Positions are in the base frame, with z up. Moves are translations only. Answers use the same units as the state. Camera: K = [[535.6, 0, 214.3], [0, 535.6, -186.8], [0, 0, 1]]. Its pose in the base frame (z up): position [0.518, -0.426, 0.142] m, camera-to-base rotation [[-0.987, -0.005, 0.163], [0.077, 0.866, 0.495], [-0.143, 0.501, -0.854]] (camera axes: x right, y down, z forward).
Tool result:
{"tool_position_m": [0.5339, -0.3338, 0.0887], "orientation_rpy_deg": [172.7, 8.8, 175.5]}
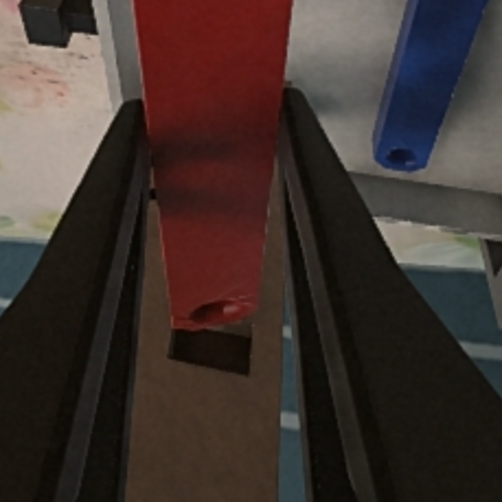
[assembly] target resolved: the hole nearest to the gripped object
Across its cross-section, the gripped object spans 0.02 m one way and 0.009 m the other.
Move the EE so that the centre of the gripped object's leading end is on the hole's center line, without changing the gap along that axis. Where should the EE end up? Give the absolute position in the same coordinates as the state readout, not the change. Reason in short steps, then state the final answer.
Now at [0.5339, -0.3338, 0.0887]
Move by [0.0006, 0.0000, -0.0002]
x: 0.5339 + 0.0006 = 0.5345
y: -0.3338 + 0.0000 = -0.3338
z: 0.0887 - 0.0002 = 0.0885
Answer: [0.5345, -0.3338, 0.0885]

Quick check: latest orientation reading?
[172.7, 8.8, 175.5]

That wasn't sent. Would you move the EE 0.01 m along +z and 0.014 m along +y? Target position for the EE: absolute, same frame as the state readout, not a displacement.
[0.5339, -0.3198, 0.0987]
